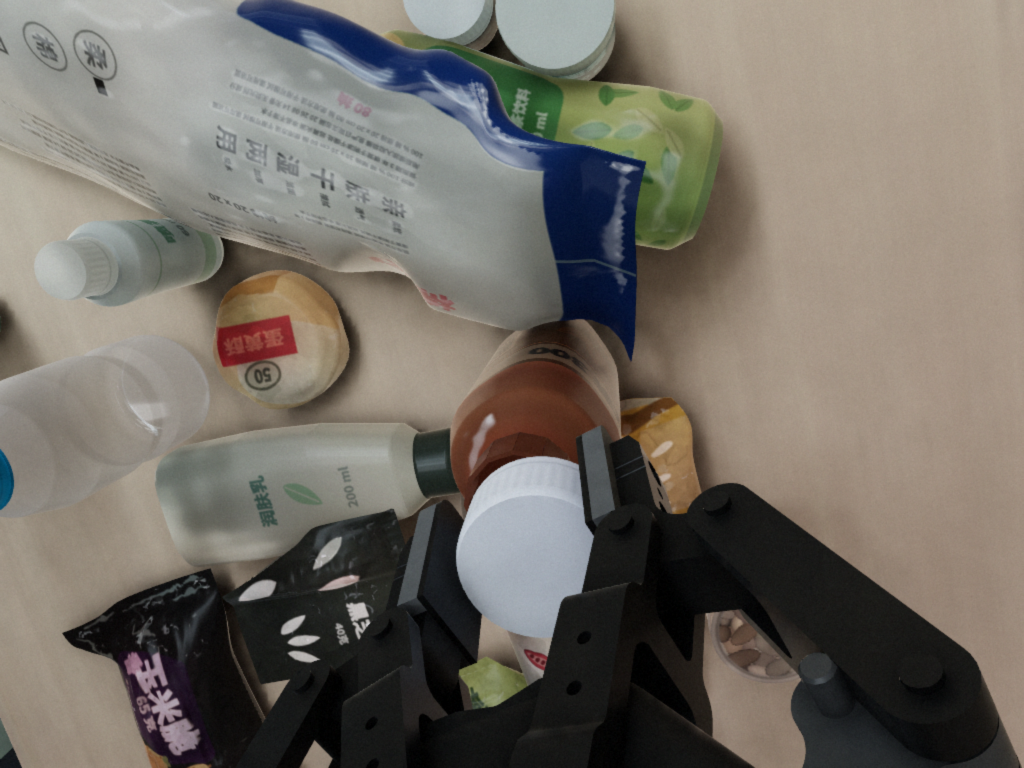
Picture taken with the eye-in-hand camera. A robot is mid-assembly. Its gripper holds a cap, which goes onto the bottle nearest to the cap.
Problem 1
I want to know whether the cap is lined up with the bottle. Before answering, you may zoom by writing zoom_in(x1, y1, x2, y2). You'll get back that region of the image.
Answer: zoom_in(400, 340, 680, 620)
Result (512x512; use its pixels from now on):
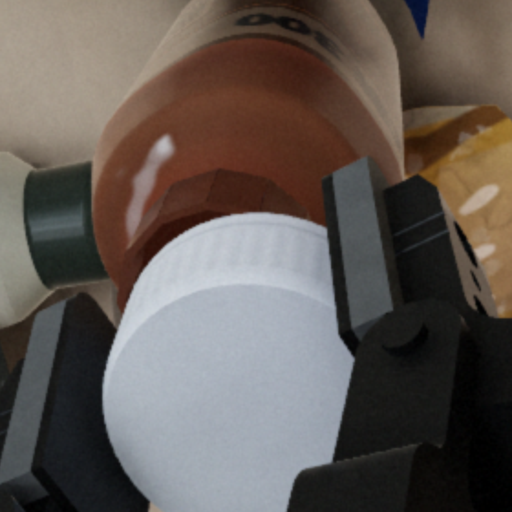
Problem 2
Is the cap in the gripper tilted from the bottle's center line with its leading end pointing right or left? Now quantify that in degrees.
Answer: left, 1°
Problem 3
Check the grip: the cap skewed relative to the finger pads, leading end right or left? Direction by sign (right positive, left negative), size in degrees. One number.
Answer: 0
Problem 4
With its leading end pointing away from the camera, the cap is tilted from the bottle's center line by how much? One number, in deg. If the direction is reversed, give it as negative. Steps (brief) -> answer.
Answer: If it were straight, the cap would be seen about 25° from end-on
It's seen about 29° from end-on
Its back end leans 29 - 25 = 4° away from the camera, so its leading end points towards the camera
Final answer: -4
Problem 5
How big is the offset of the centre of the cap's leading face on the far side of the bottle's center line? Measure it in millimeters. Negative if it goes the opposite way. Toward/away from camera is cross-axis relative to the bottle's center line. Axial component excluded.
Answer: -11.2
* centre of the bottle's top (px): [216, 297]
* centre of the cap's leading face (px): [264, 337]
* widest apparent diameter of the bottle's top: 203 px
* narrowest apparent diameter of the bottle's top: 183 px
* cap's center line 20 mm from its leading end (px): [252, 414]
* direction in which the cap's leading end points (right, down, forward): [0.11, -0.31, 0.94]
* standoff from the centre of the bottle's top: 33.6 mm
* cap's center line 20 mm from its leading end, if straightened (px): [250, 405]
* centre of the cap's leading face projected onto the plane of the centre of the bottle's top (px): [282, 248]
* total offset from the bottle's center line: 14.0 mm
